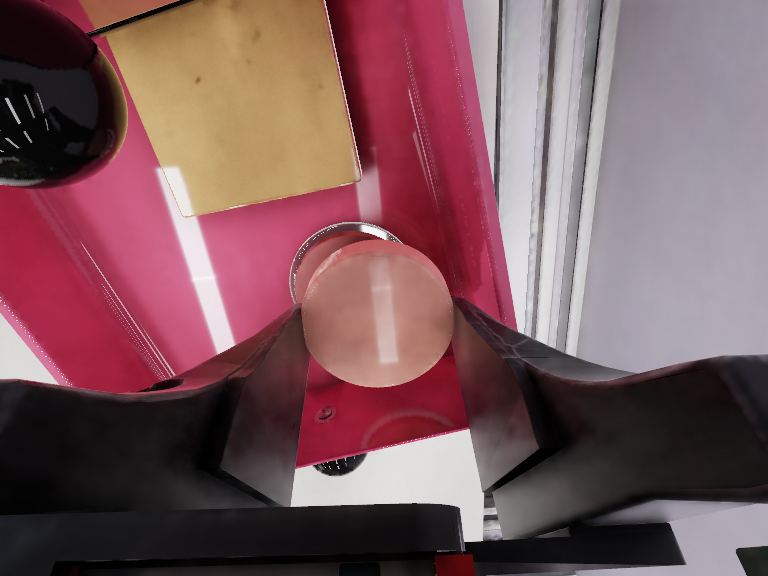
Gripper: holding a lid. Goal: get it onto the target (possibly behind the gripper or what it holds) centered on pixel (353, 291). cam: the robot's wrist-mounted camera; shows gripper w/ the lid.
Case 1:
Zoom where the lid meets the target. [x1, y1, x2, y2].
[230, 130, 520, 420]
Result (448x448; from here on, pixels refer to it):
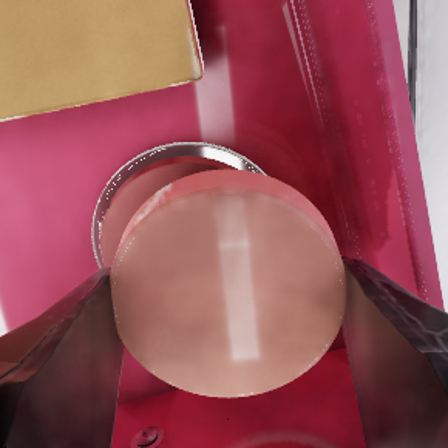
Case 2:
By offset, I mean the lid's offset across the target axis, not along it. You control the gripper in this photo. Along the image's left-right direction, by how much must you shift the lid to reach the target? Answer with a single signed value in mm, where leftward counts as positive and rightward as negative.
+10 mm
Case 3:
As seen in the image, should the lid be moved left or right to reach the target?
Left
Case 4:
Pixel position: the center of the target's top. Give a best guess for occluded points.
(191, 249)
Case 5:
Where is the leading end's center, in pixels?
(228, 276)
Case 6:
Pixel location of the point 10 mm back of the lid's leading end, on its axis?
(228, 295)
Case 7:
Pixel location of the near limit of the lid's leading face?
(234, 168)
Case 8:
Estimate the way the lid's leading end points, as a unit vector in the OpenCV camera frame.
[-0.02, -0.40, 0.91]
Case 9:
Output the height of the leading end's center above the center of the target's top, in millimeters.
12 mm
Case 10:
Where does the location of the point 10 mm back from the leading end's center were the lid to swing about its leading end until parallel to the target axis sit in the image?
(228, 296)
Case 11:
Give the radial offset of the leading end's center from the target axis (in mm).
10 mm
